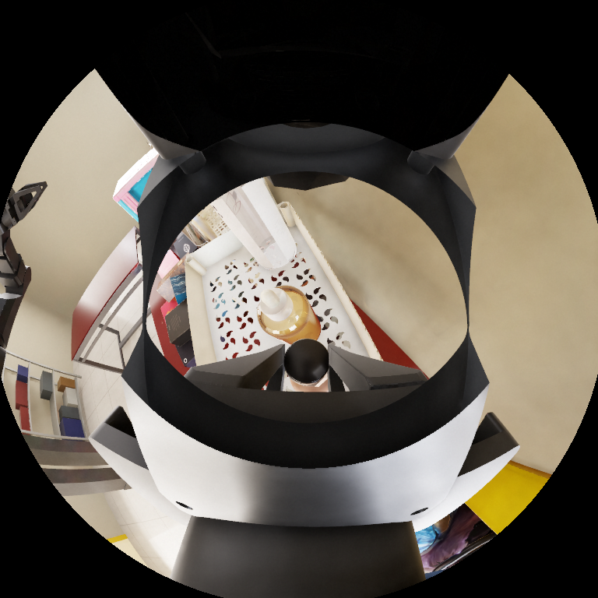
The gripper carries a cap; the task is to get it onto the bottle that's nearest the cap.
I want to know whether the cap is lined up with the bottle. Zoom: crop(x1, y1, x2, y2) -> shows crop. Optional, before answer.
crop(230, 320, 330, 420)
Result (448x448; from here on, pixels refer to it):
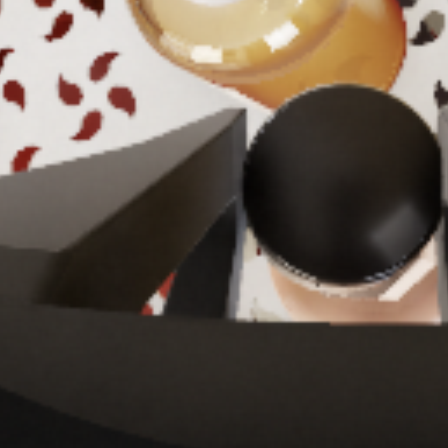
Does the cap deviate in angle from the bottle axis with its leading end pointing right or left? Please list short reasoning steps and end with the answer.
Leading end at [337, 202]
10 mm back along its center line: [337, 194]
If it were straight, that would be at [321, 194]
The difference has a component of 15.7 px right
At about 7.22 px/mm, that's 15.7 / 7.22 = 2.2 mm
Its rear end leans asin(2.2 / 10) = 13° that way, so its leading end points left
=> Left
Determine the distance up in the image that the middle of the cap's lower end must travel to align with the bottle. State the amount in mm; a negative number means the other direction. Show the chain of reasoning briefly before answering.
Leading end at [337, 202], bottle at [354, 229]
Gap along the axis ≈ 3.9 mm
Pushed straight on, it lands at [343, 205]
Its miss has a component of 24.7 px up in the image
Scale that way ≈ 6.65 px/mm
Offset = 24.7 / 6.65 = 3.7 mm
=> -3.7
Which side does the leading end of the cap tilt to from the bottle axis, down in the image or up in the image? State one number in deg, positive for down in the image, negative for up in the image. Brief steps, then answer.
Leading end at [337, 202]
10 mm back along its center line: [337, 194]
If it were straight, that would be at [321, 194]
The difference has a component of 0.4 px up in the image
At about 7.31 px/mm, that's 0.4 / 7.31 = 0.1 mm
Its rear end leans asin(0.1 / 10) = 1° that way, so its leading end points down in the image
=> 1
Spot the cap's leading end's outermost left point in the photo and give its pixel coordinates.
[246, 202]
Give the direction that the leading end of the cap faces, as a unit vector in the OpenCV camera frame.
[0.03, 0.41, 0.91]
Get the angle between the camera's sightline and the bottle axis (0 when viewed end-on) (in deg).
13°
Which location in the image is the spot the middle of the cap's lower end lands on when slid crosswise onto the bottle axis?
[348, 227]
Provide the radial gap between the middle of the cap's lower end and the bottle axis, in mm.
4.1 mm
